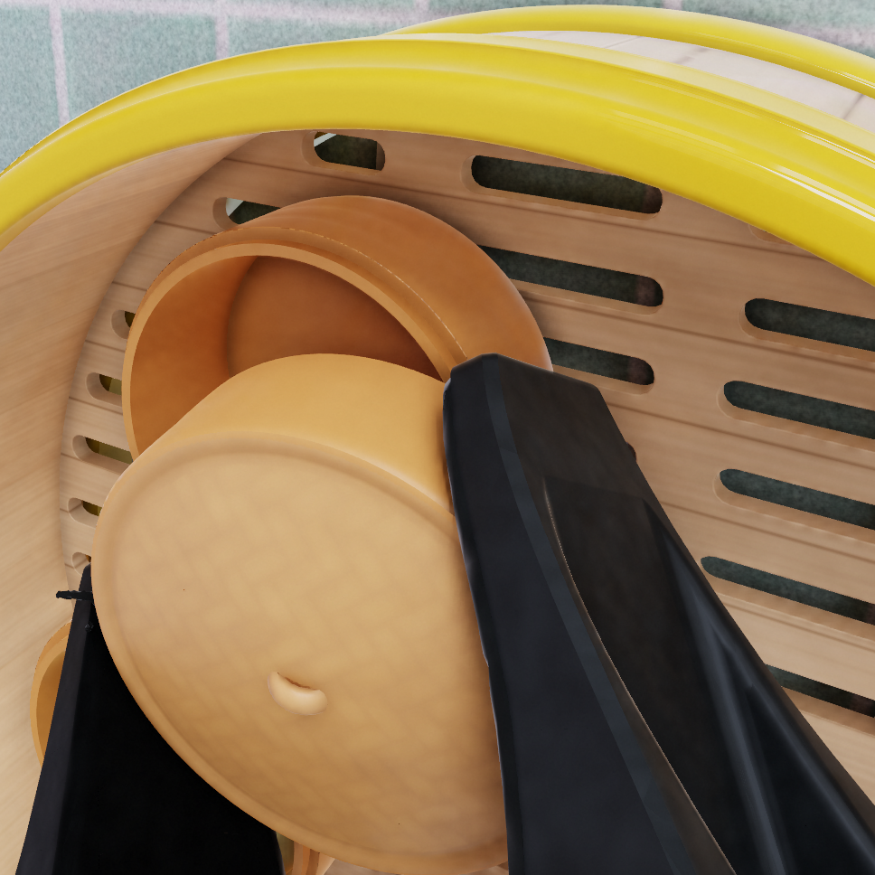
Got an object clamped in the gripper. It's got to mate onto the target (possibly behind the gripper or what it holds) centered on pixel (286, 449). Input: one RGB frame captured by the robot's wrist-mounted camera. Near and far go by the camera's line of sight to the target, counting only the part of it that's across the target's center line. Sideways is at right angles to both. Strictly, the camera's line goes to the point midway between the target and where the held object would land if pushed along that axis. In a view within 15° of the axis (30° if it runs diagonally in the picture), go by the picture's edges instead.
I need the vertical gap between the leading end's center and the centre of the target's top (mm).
8 mm
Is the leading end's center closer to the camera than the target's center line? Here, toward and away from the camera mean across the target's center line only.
Yes
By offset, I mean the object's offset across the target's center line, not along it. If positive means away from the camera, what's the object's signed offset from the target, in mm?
-5 mm
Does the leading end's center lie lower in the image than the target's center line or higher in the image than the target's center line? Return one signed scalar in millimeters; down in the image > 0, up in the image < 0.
20
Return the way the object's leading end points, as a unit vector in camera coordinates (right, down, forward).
[0.42, -0.39, 0.82]
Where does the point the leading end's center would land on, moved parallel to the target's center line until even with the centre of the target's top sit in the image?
(404, 543)
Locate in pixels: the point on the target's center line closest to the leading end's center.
(253, 474)
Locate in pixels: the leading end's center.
(375, 573)
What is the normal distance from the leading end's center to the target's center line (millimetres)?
20 mm
